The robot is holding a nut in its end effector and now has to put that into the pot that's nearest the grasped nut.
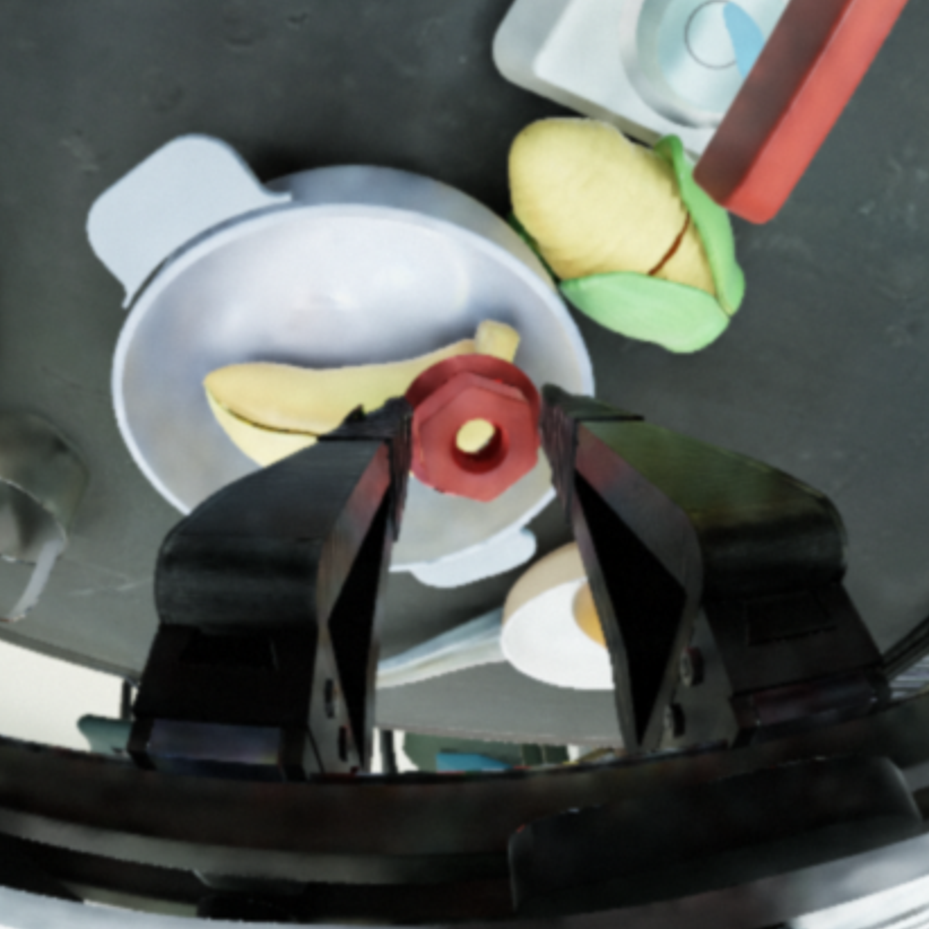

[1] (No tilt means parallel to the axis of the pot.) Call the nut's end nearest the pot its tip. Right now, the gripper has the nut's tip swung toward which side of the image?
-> Left
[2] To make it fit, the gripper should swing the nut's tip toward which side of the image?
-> Right
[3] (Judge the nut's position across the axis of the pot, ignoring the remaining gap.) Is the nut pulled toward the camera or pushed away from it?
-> pulled
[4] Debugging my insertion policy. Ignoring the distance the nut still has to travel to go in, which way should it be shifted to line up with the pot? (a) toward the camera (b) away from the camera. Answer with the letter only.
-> b
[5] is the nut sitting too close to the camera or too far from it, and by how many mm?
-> too close to the camera, 7.7 mm
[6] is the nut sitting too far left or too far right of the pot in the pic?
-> too far right
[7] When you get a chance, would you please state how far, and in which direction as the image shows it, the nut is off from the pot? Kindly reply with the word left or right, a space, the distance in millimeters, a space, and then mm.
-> right 27.8 mm
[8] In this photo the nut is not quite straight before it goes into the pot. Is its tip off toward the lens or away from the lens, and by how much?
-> Away from the lens, 23°
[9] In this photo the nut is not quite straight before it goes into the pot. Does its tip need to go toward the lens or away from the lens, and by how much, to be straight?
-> Toward the lens, 23°
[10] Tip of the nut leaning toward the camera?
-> No
